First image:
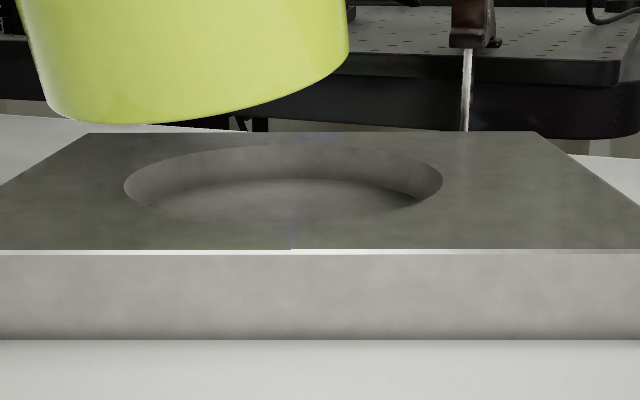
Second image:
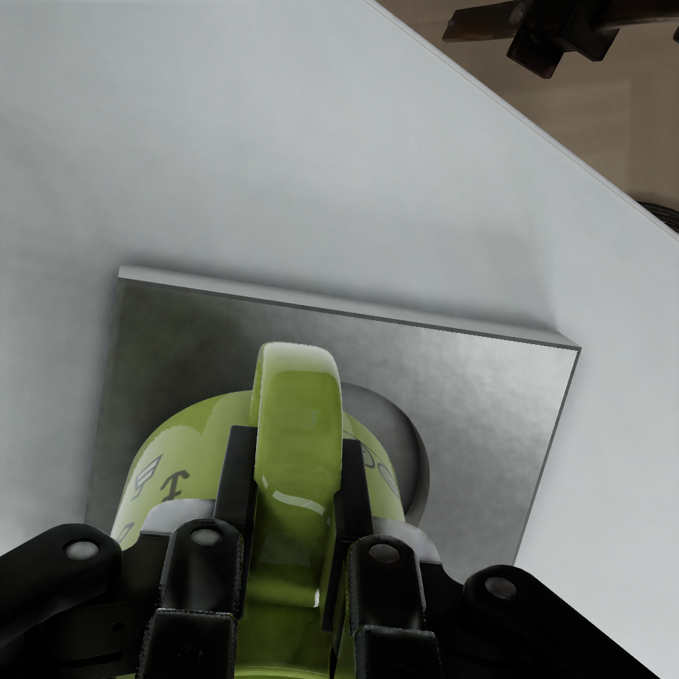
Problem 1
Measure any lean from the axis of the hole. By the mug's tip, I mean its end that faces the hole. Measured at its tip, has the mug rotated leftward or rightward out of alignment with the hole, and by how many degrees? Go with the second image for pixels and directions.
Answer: Rightward, 11°
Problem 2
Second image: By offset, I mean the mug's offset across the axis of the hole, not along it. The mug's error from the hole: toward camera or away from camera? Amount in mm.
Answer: Toward camera, 19.8 mm.
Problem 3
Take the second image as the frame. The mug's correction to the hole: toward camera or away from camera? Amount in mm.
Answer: Away from camera, 19.8 mm.
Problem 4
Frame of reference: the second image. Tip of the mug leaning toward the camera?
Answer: Yes
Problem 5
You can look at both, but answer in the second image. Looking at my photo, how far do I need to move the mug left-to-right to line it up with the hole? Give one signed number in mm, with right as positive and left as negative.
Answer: +16.4 mm
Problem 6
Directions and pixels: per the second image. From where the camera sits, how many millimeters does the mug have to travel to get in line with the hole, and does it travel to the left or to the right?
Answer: 16.4 mm, to the right
